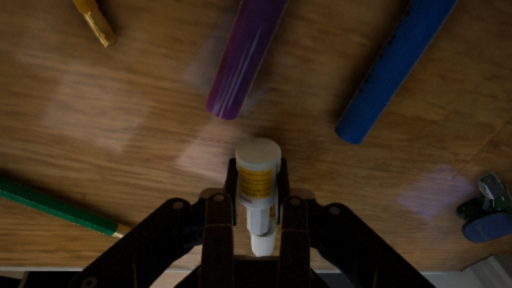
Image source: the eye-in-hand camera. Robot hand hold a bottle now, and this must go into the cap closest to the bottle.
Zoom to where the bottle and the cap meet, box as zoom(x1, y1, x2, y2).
zoom(190, 158, 320, 288)
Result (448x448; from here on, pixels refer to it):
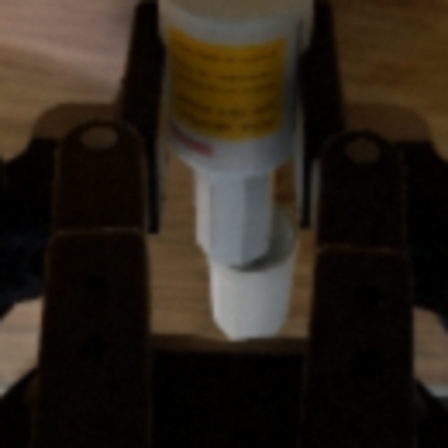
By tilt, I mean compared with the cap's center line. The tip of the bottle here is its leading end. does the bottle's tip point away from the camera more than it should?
no
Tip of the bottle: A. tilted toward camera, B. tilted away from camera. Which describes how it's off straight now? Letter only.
A
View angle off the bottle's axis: 40°
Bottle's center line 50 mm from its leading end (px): (235, 40)
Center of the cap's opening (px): (252, 231)
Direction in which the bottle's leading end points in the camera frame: [0.00, 0.81, 0.58]
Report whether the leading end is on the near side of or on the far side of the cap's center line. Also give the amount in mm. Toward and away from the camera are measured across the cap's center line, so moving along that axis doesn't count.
Near side, 7 mm
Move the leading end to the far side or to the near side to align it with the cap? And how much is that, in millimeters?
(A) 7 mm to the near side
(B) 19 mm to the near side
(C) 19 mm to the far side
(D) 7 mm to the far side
D
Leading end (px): (234, 235)
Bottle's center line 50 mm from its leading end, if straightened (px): (235, 59)
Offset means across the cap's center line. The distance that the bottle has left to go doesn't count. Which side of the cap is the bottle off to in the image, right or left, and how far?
Left, 3 mm
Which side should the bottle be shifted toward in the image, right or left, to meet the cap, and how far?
Right, 3 mm
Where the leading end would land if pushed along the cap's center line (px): (234, 260)
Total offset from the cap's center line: 8 mm
